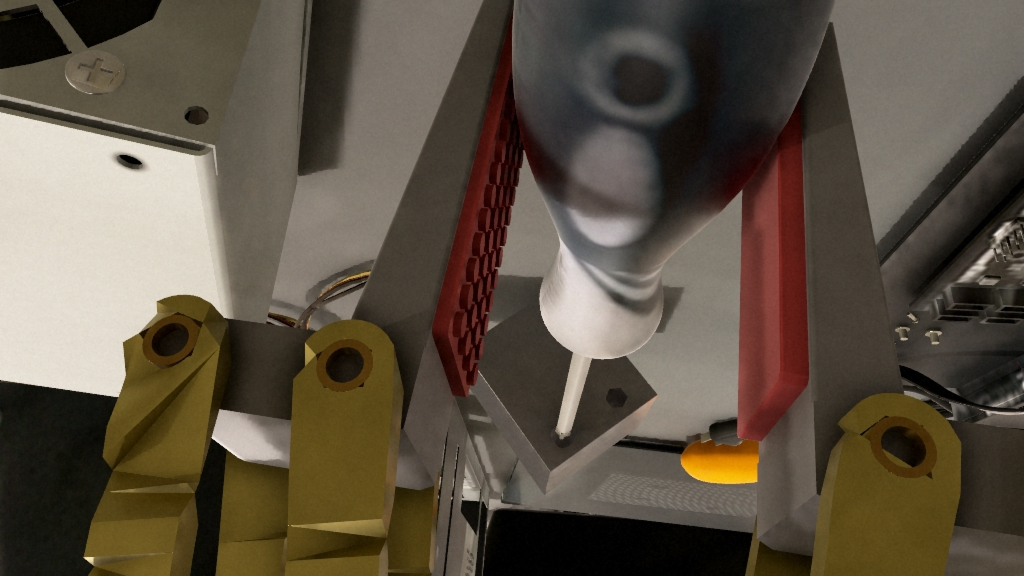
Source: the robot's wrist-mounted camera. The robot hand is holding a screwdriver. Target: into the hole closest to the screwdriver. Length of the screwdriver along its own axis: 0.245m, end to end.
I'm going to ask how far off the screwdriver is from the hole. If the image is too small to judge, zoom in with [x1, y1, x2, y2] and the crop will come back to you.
[510, 390, 610, 490]
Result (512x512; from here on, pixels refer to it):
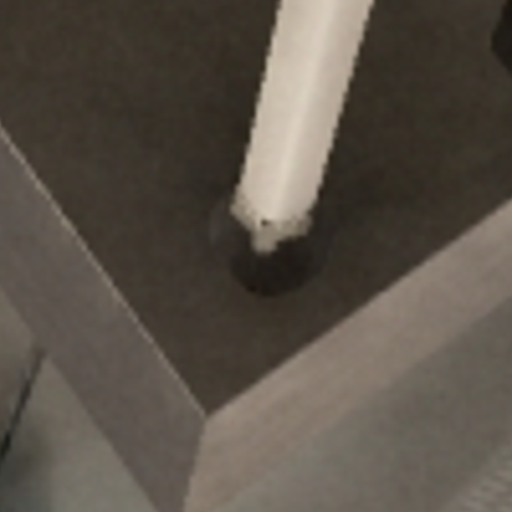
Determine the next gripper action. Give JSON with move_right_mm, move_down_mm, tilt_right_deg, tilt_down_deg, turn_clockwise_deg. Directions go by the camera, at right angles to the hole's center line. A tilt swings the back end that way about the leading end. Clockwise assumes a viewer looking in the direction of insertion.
{"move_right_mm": 0.5, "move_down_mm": -0.1, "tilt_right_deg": 0, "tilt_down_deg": 0, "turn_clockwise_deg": 0}
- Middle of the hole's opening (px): (272, 232)
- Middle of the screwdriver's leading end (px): (266, 231)
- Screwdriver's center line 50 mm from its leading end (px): (312, 37)
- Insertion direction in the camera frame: [0.00, 0.44, 0.90]
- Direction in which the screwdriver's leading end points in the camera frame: [0.00, 0.44, 0.90]
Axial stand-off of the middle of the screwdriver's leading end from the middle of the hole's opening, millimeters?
Unclear from nearly end-on: roughly 0 to 11 mm. A look from the side would help.
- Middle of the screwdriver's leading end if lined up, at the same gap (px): (273, 230)
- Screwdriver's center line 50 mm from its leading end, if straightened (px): (317, 38)
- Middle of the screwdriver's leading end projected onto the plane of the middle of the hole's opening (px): (266, 233)
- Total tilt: 0°
